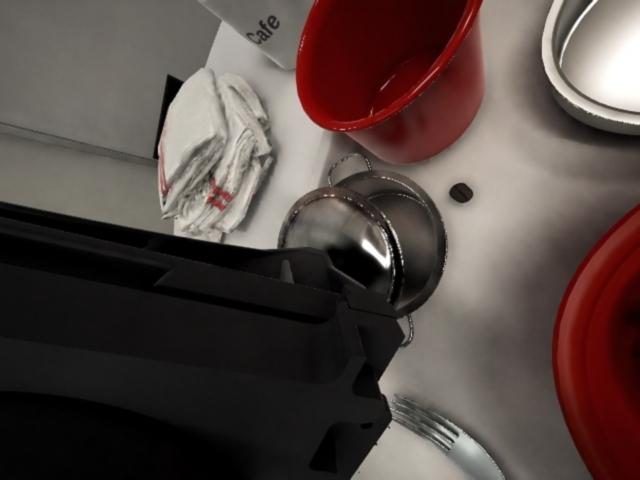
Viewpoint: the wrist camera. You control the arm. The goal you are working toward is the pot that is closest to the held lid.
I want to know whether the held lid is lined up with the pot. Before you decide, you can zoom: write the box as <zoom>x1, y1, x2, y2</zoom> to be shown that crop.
<zoom>260, 120, 560, 420</zoom>
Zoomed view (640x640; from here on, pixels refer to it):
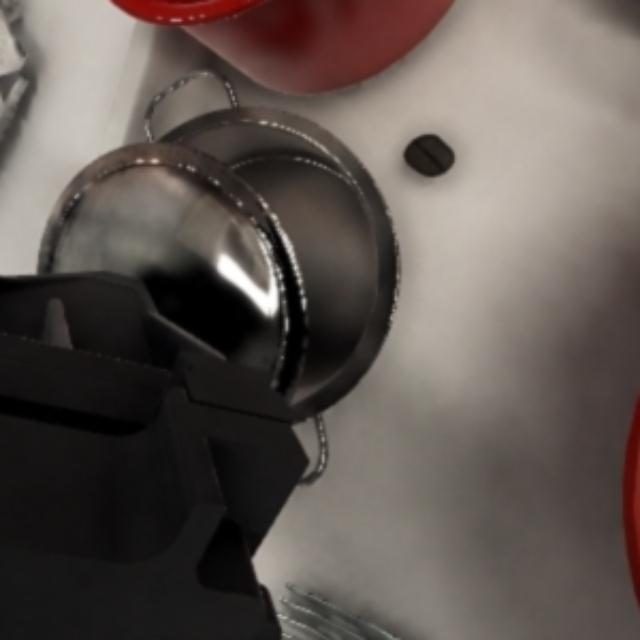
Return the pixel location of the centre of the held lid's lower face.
(147, 304)
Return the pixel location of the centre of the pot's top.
(218, 268)
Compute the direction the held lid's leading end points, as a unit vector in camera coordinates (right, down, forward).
[0.60, -0.10, 0.79]
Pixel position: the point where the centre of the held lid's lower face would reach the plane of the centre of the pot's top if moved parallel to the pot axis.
(175, 301)
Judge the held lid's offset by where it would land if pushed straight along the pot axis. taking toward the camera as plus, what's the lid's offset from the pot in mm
-16.7 mm
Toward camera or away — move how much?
16.7 mm toward the camera.
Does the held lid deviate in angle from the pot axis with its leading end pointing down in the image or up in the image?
Up
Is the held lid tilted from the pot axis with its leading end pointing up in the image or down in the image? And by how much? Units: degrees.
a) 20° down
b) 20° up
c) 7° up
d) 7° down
c
